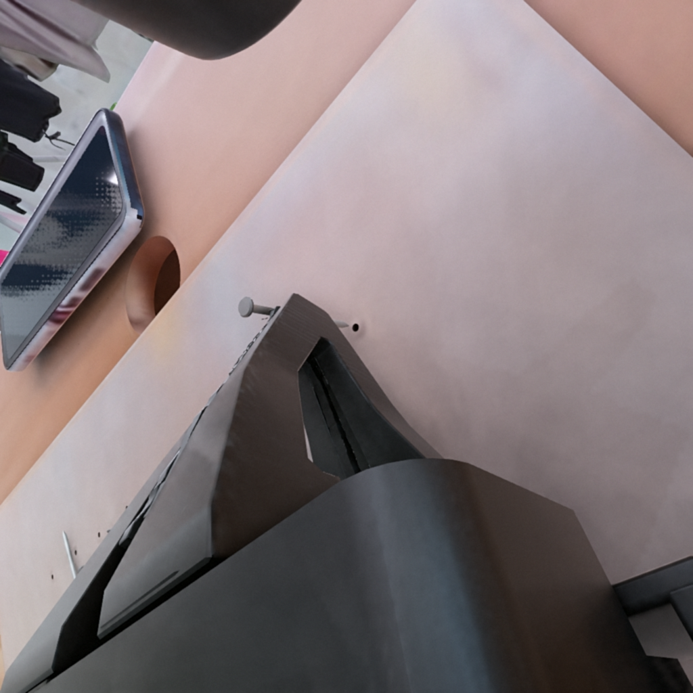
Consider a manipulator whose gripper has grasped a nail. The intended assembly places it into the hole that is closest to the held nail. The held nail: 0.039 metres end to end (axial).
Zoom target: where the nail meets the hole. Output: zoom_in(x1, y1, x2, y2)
zoom_in(300, 280, 400, 380)
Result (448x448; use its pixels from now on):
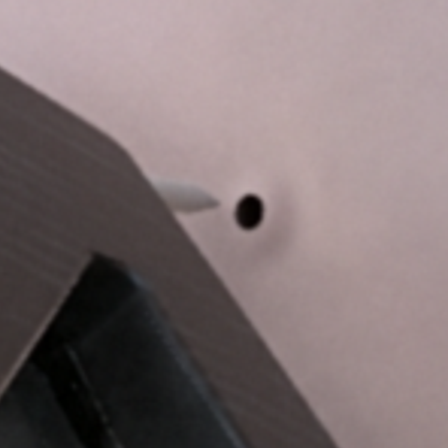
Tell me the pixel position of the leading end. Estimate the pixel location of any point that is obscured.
(218, 203)
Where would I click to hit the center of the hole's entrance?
(249, 212)
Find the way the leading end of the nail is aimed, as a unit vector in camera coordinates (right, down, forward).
[0.62, 0.07, 0.78]
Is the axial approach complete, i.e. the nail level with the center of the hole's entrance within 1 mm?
yes
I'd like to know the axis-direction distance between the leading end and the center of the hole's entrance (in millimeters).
0.5
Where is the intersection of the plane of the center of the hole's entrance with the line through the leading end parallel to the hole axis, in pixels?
(222, 204)
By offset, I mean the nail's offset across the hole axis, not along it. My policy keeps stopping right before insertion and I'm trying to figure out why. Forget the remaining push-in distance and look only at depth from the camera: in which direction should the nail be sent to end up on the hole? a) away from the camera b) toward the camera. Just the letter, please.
b
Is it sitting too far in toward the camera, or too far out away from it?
Too far out away from it
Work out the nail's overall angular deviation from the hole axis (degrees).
0.8
